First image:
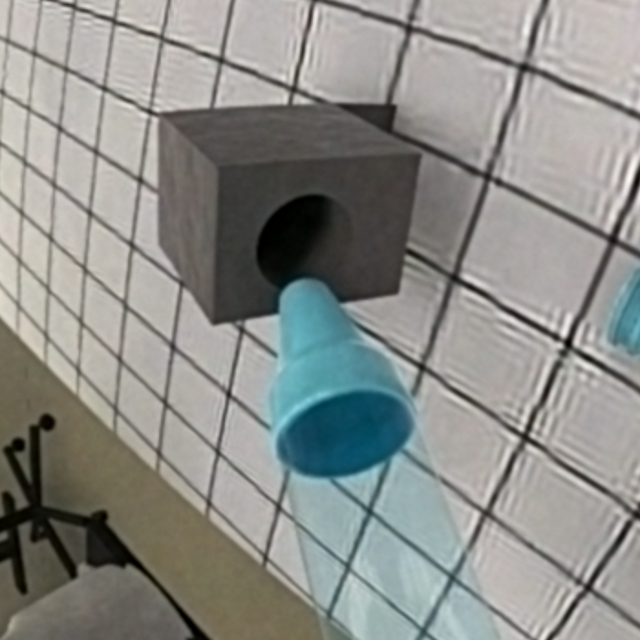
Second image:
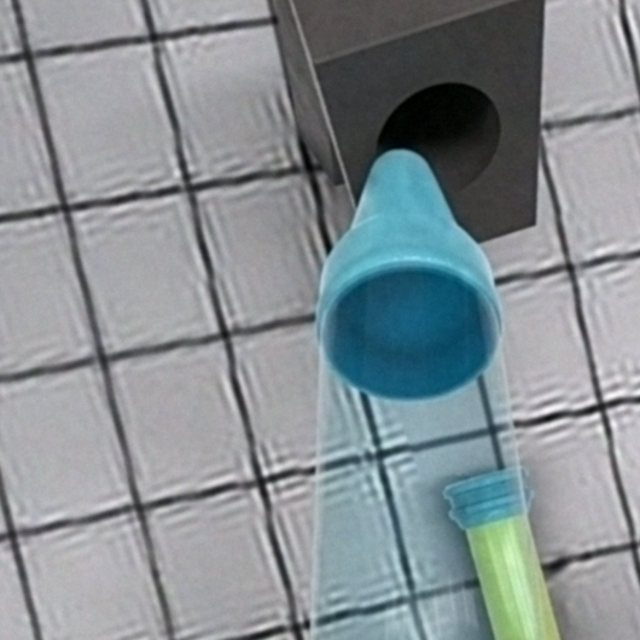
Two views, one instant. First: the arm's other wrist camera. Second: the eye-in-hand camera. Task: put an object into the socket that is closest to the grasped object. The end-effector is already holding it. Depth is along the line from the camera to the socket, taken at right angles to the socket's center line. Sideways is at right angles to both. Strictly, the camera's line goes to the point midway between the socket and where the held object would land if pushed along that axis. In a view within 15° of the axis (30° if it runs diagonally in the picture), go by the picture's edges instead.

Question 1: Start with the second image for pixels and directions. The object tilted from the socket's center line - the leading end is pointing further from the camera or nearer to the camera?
further

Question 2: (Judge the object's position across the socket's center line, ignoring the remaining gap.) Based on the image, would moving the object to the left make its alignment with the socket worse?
Yes

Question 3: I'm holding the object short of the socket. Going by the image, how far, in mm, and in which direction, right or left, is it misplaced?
9.4 mm, left

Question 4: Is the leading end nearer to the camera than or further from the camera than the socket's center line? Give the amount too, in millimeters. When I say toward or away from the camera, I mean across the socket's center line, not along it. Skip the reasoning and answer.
nearer, 5.2 mm

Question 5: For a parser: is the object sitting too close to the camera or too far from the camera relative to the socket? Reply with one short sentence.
It is too close to the camera.
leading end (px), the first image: [303, 295]
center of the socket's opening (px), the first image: [305, 243]
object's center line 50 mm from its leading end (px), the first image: [352, 453]
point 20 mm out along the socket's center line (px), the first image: [342, 278]
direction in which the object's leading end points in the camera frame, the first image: [-0.23, -0.72, 0.66]
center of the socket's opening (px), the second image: [438, 146]
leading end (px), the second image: [401, 177]
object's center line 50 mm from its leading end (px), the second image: [411, 359]
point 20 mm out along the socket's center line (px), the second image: [466, 219]
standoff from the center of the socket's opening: 8.6 mm
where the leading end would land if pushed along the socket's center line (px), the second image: [389, 146]
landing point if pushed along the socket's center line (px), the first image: [289, 280]
